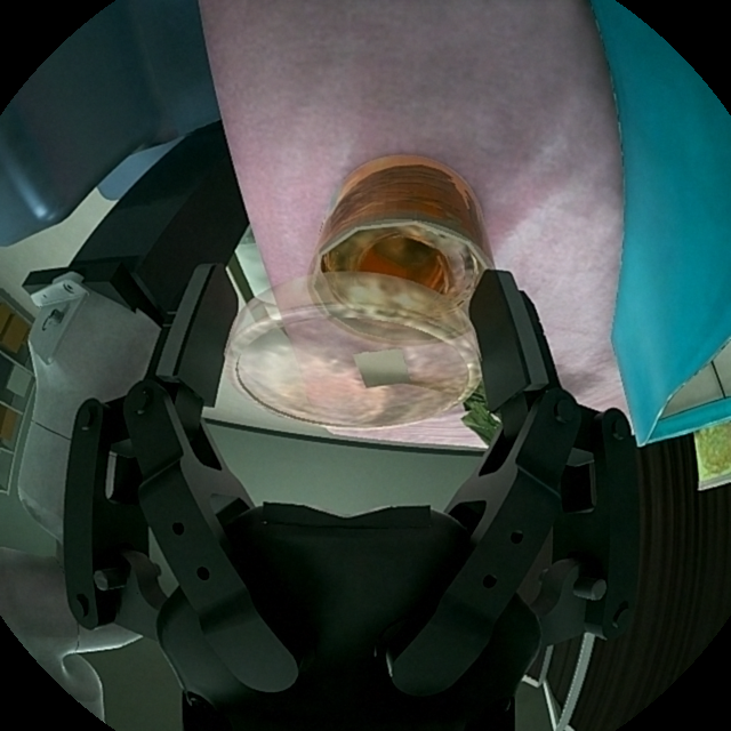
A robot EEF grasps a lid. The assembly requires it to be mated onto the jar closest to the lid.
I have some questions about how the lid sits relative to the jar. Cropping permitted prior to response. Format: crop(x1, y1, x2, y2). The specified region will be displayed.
crop(120, 130, 550, 560)
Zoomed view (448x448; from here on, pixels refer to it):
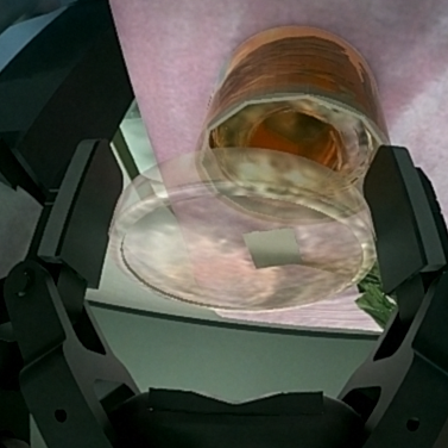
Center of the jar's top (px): (293, 172)
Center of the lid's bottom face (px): (242, 243)
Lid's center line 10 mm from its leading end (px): (241, 269)
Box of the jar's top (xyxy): [200, 95, 388, 220]
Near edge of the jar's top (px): (307, 96)
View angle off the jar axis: 50°
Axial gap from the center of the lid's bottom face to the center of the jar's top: 38.2 mm
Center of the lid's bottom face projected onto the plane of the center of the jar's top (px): (254, 159)
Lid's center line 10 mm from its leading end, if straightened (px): (238, 270)
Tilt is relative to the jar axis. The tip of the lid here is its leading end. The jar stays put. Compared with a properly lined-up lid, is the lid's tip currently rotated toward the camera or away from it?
The tip is rotated 4° away from the camera.
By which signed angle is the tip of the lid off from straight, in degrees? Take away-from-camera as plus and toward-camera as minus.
+4°
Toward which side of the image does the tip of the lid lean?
Left
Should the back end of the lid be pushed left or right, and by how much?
Left, 6°
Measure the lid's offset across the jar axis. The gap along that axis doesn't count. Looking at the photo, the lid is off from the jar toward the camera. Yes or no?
Yes
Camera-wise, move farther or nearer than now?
Farther
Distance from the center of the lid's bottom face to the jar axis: 17.4 mm
